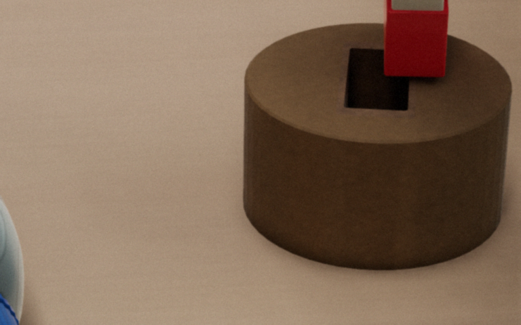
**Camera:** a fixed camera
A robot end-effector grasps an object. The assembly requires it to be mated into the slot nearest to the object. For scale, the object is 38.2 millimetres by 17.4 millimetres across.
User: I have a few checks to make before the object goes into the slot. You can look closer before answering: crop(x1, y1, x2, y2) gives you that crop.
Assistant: crop(320, 0, 520, 200)
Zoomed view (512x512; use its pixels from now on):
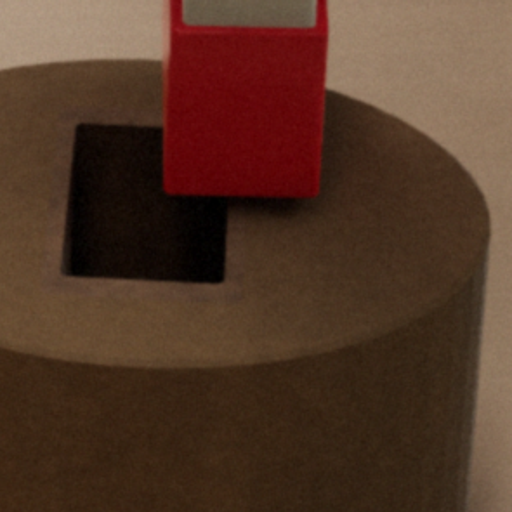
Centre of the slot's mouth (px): [148, 201]
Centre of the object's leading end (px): [238, 106]
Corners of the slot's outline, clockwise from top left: [76, 122], [231, 130], [224, 284], [59, 276]
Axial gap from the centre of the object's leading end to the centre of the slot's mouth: 0.0041 m
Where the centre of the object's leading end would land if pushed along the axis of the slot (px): [236, 138]
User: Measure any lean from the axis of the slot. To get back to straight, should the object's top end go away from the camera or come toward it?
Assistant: Away
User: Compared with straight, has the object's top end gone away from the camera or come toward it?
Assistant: Toward
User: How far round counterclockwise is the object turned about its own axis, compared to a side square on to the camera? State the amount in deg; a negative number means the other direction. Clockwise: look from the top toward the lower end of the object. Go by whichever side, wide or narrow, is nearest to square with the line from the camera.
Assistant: 2
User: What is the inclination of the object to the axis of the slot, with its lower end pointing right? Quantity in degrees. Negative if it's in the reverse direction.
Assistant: 0
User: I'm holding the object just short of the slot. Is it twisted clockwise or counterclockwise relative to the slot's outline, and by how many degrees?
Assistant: Counterclockwise, 2 degrees.
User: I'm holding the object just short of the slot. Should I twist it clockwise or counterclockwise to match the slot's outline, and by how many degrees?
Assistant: Clockwise, 2 degrees.
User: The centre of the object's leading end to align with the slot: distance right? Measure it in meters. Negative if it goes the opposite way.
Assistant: -0.0097
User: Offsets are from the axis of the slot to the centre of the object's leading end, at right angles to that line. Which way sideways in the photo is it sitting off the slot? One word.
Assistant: right
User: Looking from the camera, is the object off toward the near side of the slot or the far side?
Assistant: Far side
